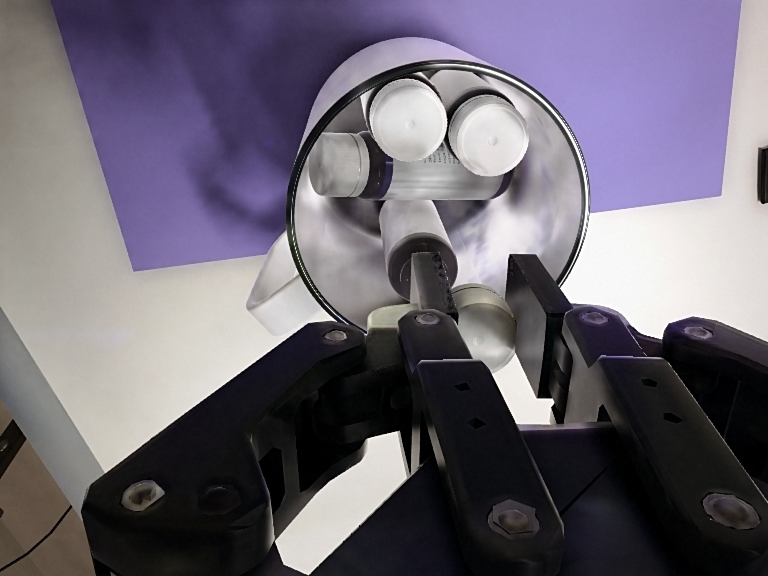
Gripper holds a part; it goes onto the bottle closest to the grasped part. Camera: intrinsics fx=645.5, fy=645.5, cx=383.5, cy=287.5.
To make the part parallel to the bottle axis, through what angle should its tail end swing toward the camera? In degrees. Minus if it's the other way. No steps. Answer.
-4
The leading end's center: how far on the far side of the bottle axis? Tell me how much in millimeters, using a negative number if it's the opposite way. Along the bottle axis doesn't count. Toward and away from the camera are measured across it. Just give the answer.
-1.3
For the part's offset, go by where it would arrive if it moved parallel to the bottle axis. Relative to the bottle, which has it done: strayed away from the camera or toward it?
toward
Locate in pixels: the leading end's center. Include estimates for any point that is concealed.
(470, 320)
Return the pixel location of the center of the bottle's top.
(425, 282)
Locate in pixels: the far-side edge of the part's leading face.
(480, 353)
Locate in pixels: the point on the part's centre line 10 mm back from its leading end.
(476, 335)
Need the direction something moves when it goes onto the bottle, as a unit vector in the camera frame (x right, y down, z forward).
[-0.05, -0.41, 0.91]
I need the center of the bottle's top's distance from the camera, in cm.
20.9 cm
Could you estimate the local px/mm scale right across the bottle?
3.1
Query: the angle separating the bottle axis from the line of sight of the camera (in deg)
25°
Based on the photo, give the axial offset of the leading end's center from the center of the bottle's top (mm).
35.3 mm
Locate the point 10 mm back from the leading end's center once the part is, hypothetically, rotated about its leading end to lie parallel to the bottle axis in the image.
(476, 337)
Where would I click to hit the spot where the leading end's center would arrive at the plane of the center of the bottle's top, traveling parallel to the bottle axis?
(451, 269)
